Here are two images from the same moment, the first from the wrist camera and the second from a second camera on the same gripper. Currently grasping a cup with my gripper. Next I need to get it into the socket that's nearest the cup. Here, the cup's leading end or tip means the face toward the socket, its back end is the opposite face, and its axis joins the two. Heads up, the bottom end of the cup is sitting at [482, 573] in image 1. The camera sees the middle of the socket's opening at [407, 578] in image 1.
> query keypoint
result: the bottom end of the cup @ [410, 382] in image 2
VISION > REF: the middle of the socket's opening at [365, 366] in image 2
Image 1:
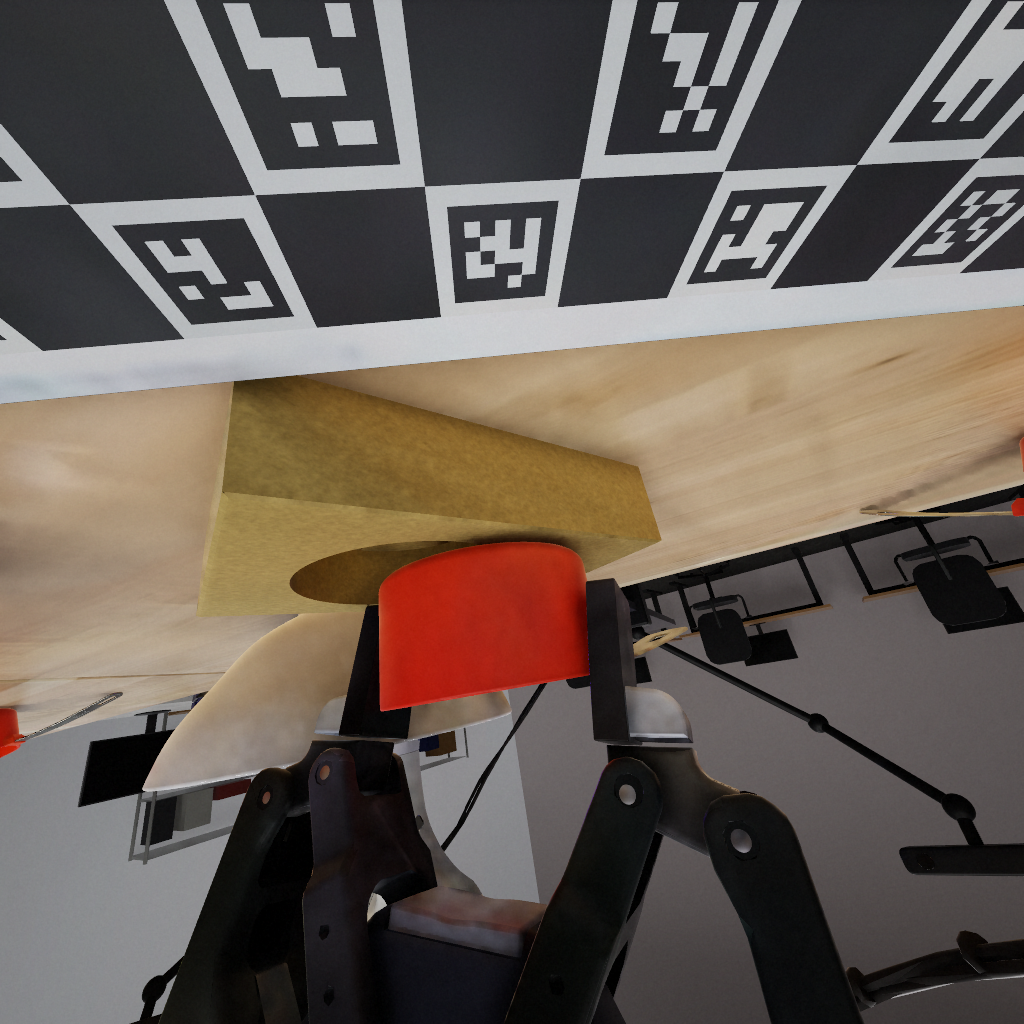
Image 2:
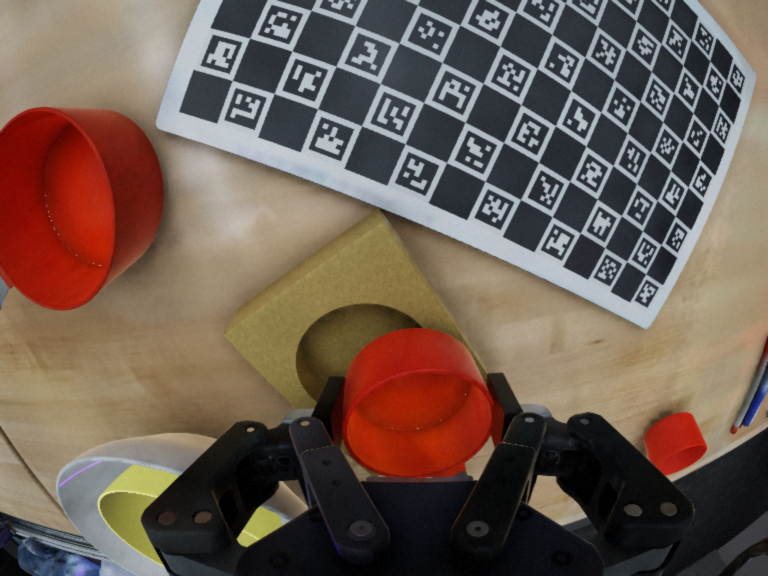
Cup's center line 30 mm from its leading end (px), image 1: [496, 676]
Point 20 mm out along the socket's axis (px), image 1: [412, 646]
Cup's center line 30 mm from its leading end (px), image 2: [419, 426]
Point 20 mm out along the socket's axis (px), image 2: [366, 393]
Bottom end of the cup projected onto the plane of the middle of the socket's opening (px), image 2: [410, 379]
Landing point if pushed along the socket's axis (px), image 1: [481, 567]
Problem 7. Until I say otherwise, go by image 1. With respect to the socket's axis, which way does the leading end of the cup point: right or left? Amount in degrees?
0°
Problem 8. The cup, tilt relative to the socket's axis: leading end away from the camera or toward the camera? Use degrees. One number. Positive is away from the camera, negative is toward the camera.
0
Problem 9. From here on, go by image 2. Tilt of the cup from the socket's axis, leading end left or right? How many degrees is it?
0°
